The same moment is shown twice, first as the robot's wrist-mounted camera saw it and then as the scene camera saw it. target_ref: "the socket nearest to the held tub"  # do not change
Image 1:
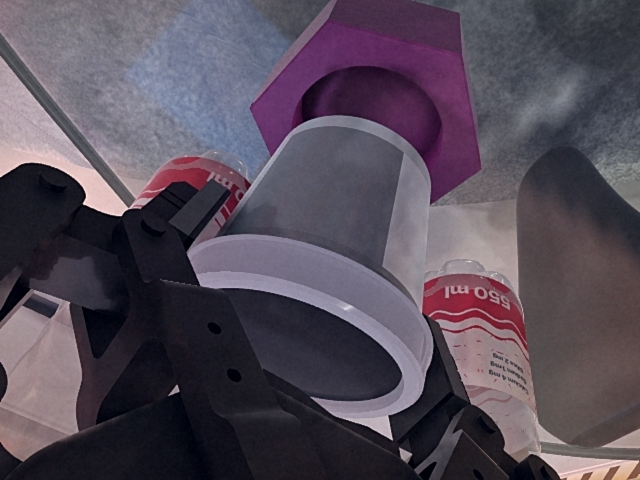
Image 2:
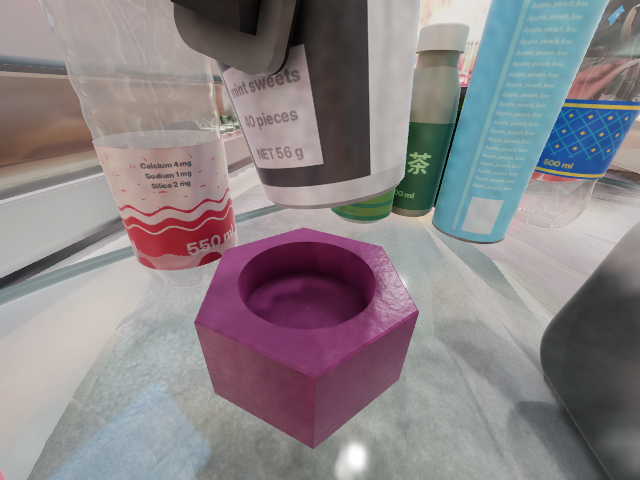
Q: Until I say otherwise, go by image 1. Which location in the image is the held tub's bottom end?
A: (353, 176)

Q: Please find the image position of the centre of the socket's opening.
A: (365, 139)

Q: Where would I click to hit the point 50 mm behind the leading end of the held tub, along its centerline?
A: (309, 298)

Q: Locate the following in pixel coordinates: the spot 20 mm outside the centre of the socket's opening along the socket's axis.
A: (359, 166)

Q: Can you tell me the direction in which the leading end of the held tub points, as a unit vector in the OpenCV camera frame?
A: [0.28, -0.75, 0.60]

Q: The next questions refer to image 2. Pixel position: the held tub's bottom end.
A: (333, 185)

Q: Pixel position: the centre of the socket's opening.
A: (307, 275)

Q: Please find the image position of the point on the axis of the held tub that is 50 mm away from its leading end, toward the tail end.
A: (310, 23)

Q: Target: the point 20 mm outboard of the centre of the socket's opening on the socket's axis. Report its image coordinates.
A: (308, 237)

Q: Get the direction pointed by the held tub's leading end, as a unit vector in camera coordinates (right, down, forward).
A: [0.16, 0.88, 0.44]

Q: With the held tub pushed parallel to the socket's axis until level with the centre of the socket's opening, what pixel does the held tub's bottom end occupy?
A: (328, 272)

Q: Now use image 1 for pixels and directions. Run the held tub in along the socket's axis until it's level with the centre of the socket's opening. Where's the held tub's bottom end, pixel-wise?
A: (367, 117)

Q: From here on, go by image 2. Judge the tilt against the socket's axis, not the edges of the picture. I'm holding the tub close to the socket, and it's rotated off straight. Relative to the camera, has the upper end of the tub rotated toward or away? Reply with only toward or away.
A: away

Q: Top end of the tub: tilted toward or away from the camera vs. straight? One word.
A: away

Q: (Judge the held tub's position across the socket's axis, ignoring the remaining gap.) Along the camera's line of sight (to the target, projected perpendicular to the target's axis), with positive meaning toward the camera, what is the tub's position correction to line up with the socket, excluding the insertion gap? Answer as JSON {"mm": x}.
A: {"mm": 2.8}

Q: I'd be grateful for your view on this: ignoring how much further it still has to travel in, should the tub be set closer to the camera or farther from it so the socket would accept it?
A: closer

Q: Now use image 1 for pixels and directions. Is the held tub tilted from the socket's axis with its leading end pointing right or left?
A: Right

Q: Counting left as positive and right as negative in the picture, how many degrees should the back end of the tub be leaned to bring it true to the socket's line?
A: -5°
